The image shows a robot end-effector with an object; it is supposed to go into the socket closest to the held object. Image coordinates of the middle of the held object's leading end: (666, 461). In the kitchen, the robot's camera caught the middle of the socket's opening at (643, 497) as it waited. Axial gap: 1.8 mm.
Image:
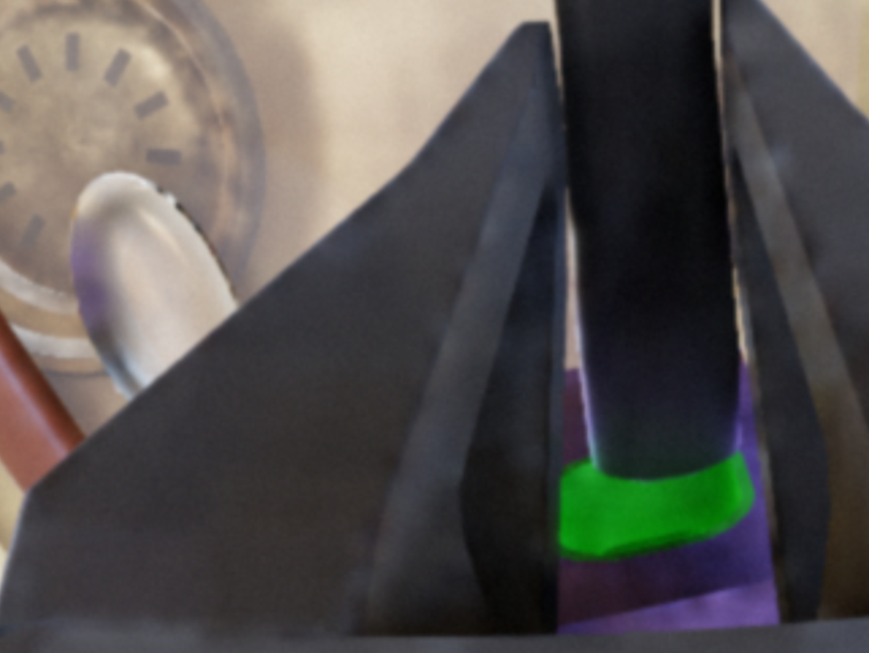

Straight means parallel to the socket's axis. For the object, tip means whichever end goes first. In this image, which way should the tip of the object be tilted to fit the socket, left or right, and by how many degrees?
Right, 4.7 degrees
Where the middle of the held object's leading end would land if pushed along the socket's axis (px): (668, 472)
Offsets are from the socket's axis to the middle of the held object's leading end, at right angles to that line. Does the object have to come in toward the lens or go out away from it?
in
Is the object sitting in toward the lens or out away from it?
out
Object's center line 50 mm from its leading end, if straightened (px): (593, 82)
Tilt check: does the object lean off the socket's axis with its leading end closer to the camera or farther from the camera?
Farther
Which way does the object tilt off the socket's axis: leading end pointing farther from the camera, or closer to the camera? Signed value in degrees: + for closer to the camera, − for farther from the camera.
-2.2
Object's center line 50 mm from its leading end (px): (639, 85)
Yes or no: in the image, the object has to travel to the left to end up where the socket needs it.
Yes
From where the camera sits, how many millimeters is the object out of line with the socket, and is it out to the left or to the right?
3.4 mm, to the right
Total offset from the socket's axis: 0.0046 m
